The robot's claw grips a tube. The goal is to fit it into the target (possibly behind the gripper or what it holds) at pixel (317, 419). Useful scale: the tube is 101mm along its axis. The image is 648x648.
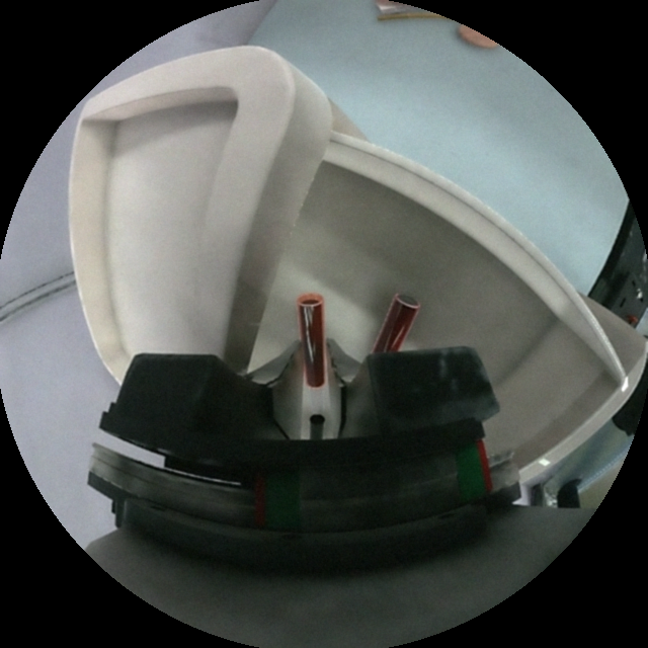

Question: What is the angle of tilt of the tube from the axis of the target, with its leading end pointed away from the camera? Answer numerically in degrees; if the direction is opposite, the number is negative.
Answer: 8

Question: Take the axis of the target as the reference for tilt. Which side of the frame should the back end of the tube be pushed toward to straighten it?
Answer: Right

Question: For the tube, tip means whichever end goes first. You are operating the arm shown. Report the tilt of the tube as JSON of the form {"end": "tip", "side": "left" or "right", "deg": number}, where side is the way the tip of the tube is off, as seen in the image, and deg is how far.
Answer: {"end": "tip", "side": "right", "deg": 4}

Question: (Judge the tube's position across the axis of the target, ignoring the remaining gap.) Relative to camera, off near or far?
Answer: Near
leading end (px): (317, 409)
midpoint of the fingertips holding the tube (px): (313, 336)
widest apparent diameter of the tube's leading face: 13 px
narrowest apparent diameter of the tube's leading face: 10 px
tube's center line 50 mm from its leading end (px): (314, 367)
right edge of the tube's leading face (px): (324, 409)
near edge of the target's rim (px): (316, 424)
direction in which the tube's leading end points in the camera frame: [0.02, 0.83, 0.56]
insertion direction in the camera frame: [-0.05, 0.90, 0.44]
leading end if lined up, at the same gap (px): (317, 407)
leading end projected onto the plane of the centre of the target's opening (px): (317, 421)
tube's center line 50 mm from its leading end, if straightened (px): (320, 360)
